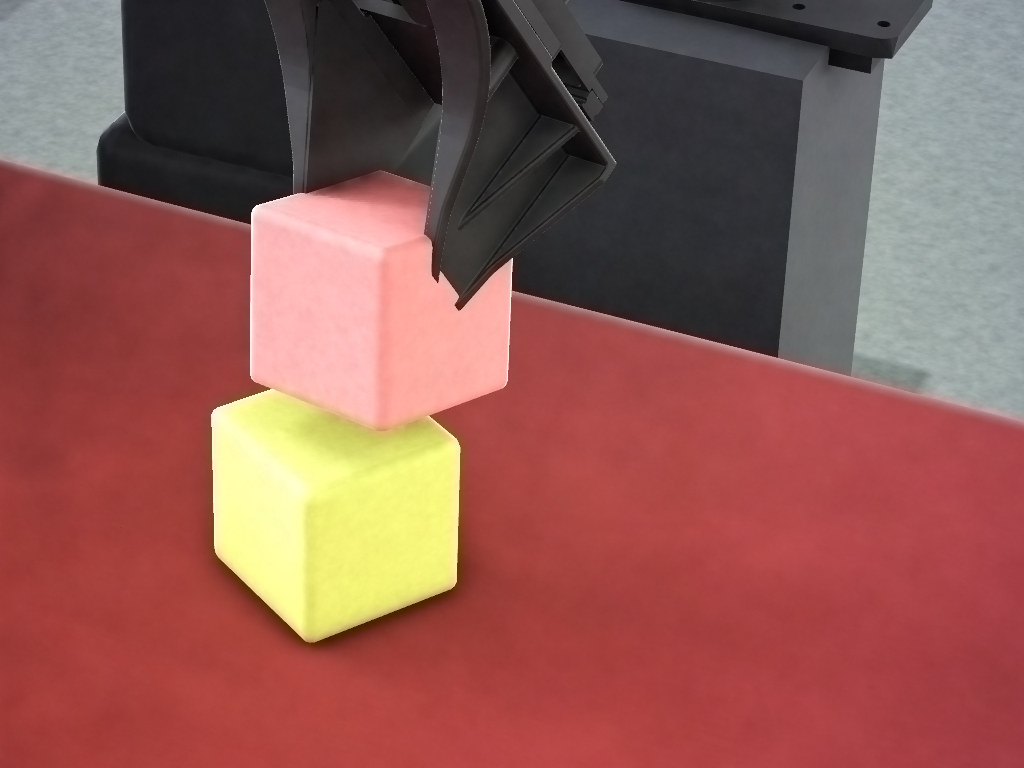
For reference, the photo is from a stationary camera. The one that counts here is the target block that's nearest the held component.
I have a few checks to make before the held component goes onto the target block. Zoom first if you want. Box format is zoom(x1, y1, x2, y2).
zoom(100, 30, 700, 630)
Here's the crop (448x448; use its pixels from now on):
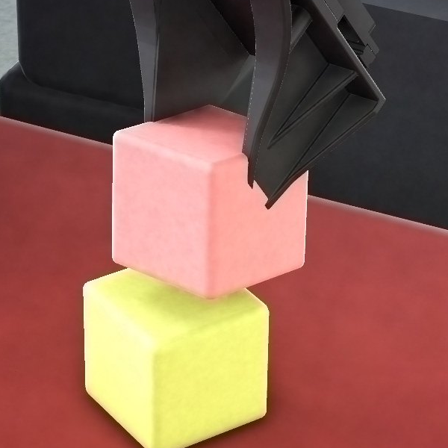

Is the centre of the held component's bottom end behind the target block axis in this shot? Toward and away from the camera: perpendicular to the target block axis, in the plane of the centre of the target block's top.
yes

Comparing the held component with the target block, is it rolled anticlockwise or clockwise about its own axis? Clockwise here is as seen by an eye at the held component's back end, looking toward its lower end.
anticlockwise

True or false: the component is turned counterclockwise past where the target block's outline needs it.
True

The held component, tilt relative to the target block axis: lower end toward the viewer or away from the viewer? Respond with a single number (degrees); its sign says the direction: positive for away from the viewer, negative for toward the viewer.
-11

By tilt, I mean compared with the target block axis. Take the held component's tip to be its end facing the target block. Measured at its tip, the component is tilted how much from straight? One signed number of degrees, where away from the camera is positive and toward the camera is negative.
-11°

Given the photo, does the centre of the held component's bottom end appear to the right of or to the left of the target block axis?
right

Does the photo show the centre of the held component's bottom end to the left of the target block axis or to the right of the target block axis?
right

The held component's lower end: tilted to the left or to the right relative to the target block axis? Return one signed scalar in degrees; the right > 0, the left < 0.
-1

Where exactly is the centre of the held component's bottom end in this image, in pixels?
[208, 265]

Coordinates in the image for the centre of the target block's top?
[175, 293]

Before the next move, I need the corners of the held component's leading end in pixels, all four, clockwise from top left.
[111, 263], [206, 230], [304, 268], [210, 303]

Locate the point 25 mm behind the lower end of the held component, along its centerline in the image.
[209, 211]

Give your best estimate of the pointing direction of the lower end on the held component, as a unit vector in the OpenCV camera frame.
[-0.04, 0.93, 0.37]

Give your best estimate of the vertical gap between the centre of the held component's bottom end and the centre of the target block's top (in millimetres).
12

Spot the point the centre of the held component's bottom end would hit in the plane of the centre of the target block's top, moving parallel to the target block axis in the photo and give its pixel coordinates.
[207, 289]

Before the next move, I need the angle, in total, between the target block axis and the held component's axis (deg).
11
